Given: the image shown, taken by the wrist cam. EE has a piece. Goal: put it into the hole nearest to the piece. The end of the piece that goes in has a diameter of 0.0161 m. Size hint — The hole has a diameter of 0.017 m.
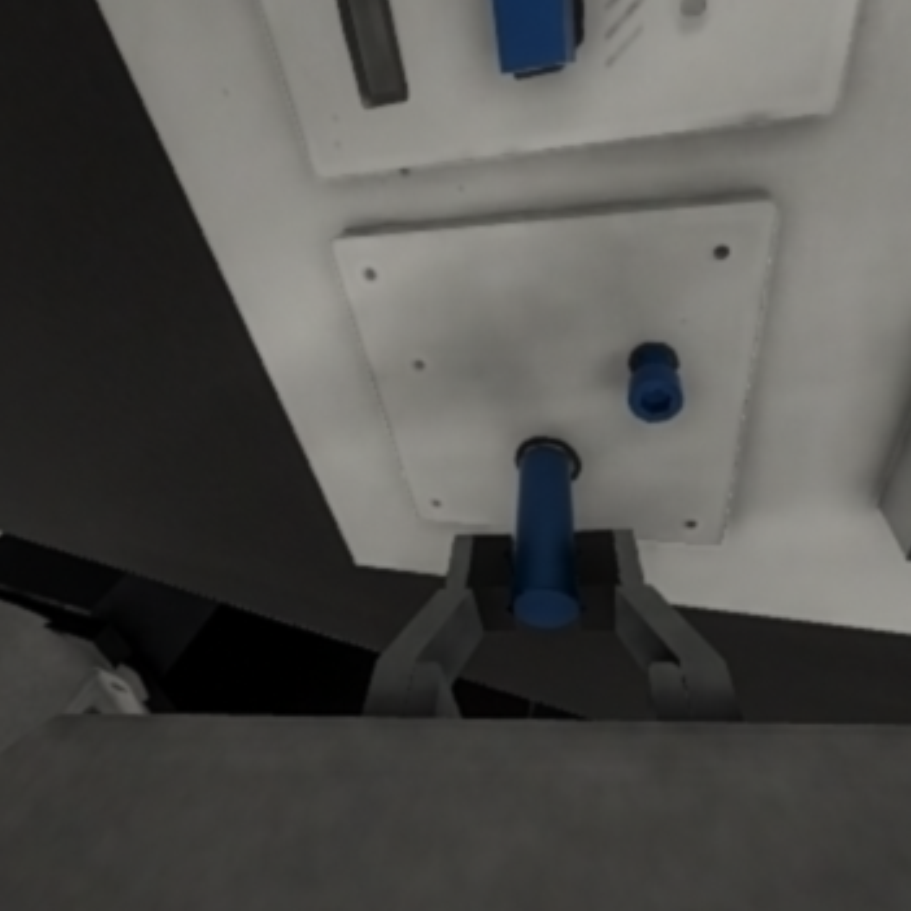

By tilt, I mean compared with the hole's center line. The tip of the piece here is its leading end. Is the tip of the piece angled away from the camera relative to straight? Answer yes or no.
yes
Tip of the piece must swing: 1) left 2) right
2
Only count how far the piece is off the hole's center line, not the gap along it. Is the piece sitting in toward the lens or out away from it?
in
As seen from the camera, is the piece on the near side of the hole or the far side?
near
